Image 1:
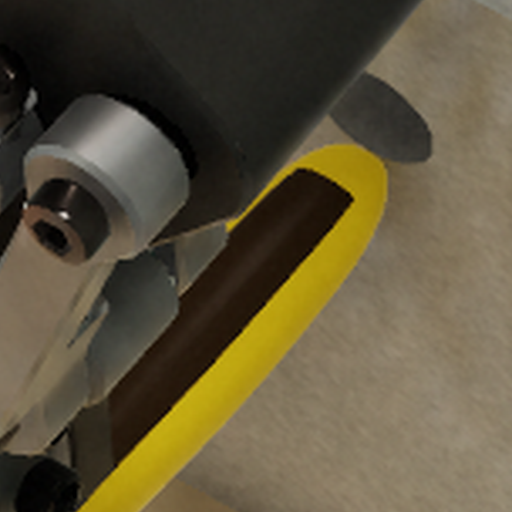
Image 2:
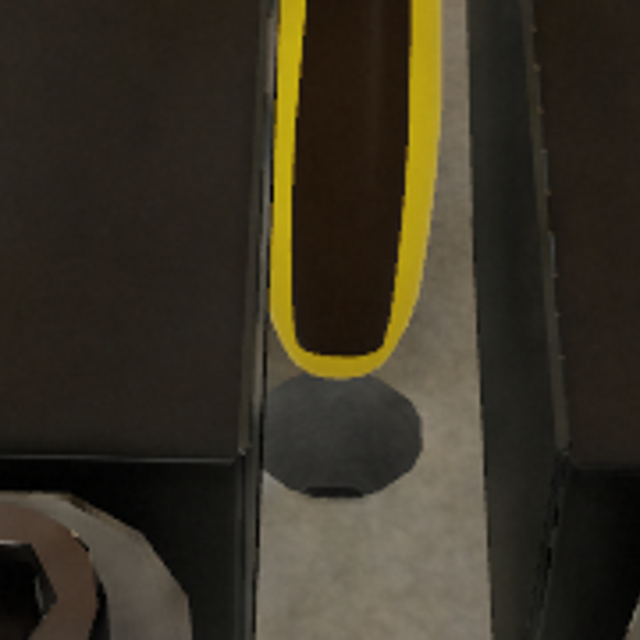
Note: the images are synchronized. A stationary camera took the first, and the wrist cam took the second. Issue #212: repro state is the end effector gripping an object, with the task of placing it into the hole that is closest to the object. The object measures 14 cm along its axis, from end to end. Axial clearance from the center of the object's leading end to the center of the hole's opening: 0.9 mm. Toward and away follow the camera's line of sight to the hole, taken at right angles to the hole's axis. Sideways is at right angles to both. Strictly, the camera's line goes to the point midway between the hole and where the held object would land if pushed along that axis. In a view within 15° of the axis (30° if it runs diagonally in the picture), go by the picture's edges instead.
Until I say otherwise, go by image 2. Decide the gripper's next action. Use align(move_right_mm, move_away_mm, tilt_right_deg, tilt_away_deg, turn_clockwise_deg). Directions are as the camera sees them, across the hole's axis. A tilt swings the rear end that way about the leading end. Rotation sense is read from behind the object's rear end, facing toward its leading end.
align(0.0, -5.1, -1, -1, 0)
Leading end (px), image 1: (366, 158)
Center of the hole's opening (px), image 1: (372, 113)
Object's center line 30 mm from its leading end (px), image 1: (157, 397)
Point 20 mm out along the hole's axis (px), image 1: (235, 270)
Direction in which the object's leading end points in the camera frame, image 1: [0.60, -0.66, 0.45]
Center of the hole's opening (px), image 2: (335, 432)
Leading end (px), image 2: (337, 363)
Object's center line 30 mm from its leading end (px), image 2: (352, 70)
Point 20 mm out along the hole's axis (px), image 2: (341, 252)
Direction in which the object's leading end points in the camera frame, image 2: [-0.02, 0.78, 0.62]
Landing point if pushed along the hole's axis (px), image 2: (336, 370)
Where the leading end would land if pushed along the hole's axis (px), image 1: (372, 151)
